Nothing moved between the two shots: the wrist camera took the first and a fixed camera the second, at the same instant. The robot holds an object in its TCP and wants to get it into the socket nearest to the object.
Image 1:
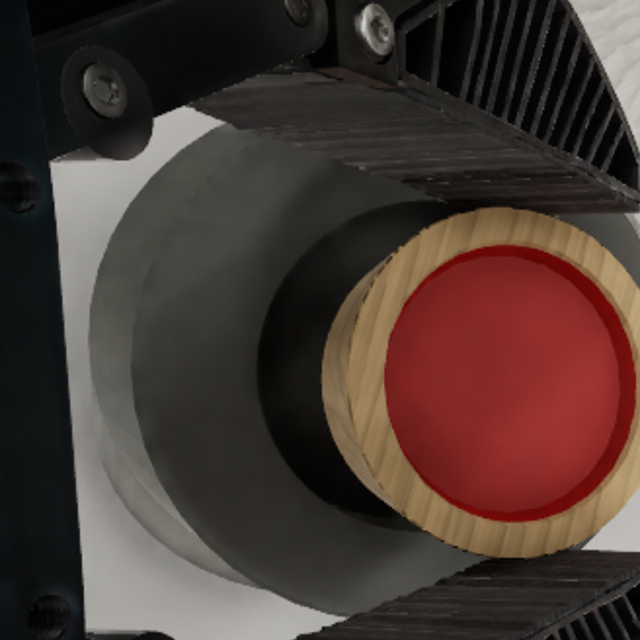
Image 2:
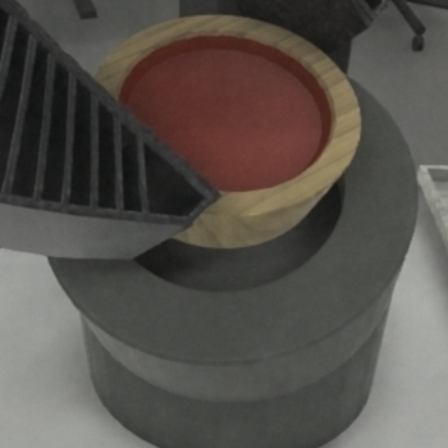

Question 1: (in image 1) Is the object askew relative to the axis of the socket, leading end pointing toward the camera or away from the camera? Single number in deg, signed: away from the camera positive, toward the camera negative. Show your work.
Leading end at (465, 385)
10 mm back along its center line: (499, 385)
If it were straight, that would be at (493, 395)
The difference has a component of 2.1 px away from the camera
At about 6.31 px/mm, that's 2.1 / 6.31 = 0.3 mm
Its back end leans asin(0.3 / 10) = 2° that way, so its leading end points toward the camera
Answer: -2
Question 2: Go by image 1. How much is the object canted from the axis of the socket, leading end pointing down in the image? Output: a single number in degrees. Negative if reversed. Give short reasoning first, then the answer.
Leading end at (465, 385)
10 mm back along its center line: (499, 385)
If it were straight, that would be at (493, 395)
The difference has a component of 12.1 px up in the image
At about 6.61 px/mm, that's 12.1 / 6.61 = 1.8 mm
Its back end leans asin(1.8 / 10) = 10° that way, so its leading end points down in the image
Answer: 10
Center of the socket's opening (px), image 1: (440, 370)
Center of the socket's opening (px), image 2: (223, 182)
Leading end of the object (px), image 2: (218, 160)
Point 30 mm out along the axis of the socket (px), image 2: (211, 92)
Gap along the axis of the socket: 9.6 mm
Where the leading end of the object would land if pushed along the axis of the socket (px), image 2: (221, 185)
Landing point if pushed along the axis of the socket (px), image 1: (440, 376)
